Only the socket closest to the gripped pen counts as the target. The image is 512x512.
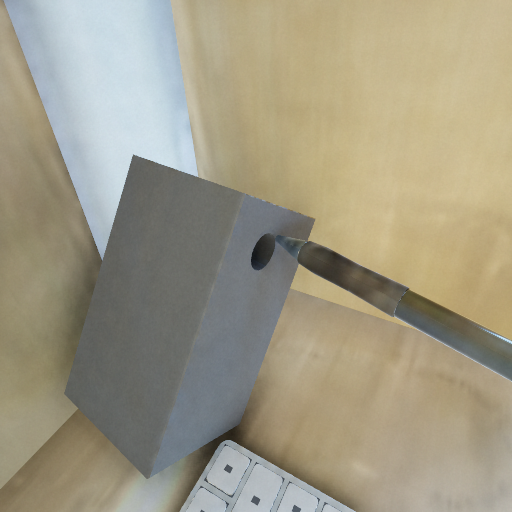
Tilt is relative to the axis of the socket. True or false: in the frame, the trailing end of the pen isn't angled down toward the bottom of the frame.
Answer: False

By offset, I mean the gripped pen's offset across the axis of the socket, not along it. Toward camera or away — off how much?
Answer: 2 mm away from the camera.

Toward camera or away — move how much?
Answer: 2 mm toward the camera.

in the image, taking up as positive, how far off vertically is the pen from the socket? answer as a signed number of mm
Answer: +7 mm

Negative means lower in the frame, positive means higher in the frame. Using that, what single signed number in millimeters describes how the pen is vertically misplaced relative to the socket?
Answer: +7 mm
